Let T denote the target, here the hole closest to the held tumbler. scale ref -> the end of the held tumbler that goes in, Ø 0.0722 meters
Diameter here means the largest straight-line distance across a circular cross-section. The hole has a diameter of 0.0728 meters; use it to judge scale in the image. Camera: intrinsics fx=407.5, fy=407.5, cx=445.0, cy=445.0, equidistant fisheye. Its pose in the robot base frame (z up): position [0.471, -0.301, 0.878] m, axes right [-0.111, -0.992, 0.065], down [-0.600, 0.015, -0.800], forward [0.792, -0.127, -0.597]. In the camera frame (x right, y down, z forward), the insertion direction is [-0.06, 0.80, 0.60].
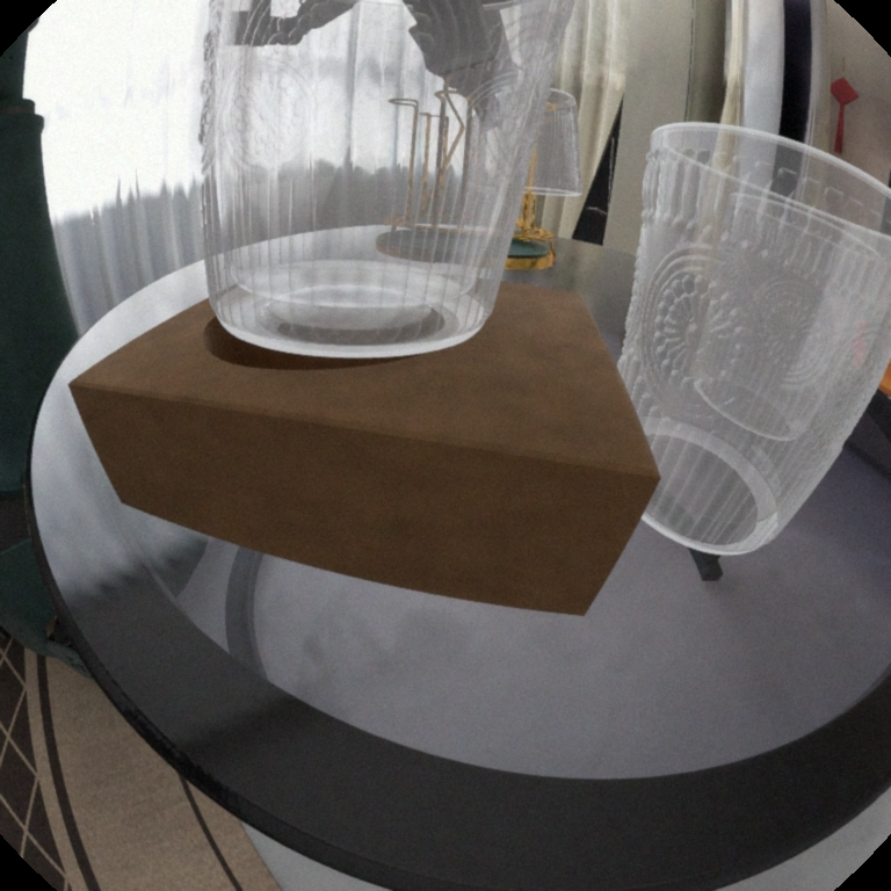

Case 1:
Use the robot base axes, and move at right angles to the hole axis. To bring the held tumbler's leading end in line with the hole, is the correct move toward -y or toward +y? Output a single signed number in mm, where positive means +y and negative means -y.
5
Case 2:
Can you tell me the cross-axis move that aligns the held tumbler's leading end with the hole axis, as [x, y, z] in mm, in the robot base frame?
[7.7, 4.6, 0.0]
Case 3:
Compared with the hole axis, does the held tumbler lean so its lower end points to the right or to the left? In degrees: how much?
left, 5°
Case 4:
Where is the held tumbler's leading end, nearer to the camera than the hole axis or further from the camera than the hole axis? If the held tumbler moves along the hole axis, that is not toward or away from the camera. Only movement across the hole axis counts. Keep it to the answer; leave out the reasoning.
nearer
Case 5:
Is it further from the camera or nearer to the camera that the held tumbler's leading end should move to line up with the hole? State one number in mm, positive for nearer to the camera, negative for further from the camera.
-8
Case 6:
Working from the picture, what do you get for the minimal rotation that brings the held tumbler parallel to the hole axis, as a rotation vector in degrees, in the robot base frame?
[-5, -1, 0]
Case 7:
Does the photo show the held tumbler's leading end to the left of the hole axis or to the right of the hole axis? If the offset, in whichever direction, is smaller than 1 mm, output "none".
right
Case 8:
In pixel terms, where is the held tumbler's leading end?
(350, 311)
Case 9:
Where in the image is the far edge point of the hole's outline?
(337, 279)
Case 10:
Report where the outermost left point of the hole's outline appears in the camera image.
(207, 324)
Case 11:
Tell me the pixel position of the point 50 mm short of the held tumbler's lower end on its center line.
(371, 108)
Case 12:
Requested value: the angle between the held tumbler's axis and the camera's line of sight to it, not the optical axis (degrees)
73°
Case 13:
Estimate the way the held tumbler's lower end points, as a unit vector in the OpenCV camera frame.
[-0.14, 0.81, 0.57]
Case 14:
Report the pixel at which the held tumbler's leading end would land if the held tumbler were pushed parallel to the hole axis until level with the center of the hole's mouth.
(350, 319)
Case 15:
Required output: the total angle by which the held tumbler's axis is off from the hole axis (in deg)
5°
